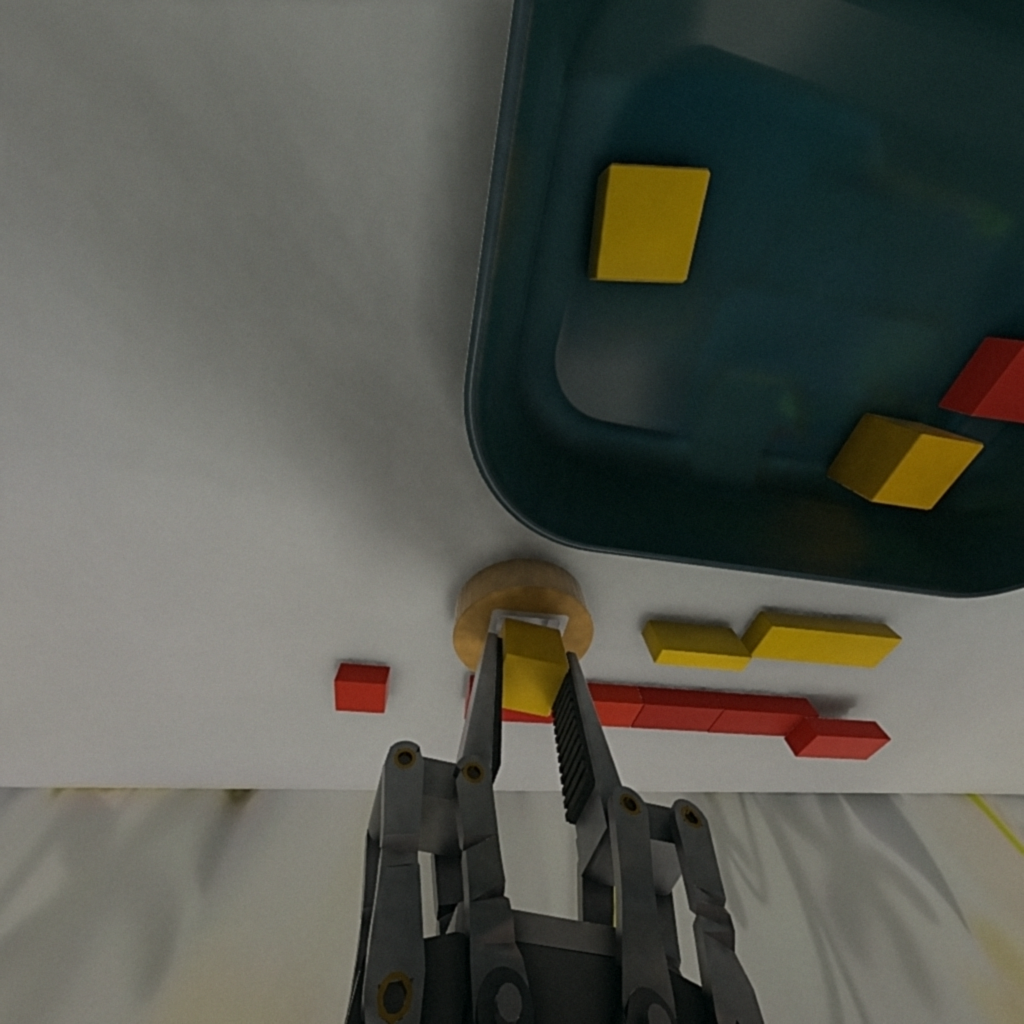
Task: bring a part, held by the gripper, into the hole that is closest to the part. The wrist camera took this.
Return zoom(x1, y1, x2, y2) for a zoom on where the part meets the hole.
zoom(470, 570, 630, 730)
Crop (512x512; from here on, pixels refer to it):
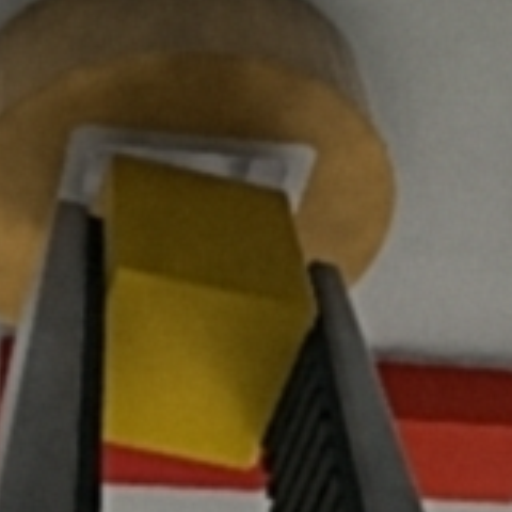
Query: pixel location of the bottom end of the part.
(173, 245)
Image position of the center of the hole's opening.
(172, 224)
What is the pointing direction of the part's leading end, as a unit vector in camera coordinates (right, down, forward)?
[-0.03, -0.33, 0.94]
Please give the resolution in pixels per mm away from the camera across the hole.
4.2
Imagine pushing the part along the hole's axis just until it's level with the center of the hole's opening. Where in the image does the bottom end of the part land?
(170, 215)
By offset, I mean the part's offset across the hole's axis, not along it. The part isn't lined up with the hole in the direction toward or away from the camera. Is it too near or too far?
Too near
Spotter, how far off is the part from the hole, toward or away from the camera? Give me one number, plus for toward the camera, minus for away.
+2.2 mm
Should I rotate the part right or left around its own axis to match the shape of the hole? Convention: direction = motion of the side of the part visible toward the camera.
left
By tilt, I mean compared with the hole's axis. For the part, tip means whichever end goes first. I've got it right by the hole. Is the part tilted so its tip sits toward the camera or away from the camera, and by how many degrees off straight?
Tip away from the camera, 11.9°
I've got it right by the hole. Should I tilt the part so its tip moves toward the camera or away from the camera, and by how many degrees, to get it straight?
Tip toward the camera, 11.9°
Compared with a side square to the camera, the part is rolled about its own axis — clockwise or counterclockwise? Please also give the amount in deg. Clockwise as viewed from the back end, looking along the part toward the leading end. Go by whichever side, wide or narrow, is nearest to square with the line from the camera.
21.3° clockwise
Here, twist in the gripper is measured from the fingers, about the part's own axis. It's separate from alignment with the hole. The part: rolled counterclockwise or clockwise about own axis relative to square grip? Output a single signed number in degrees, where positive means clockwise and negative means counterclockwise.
-0.1
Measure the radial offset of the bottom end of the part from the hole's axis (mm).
2.2
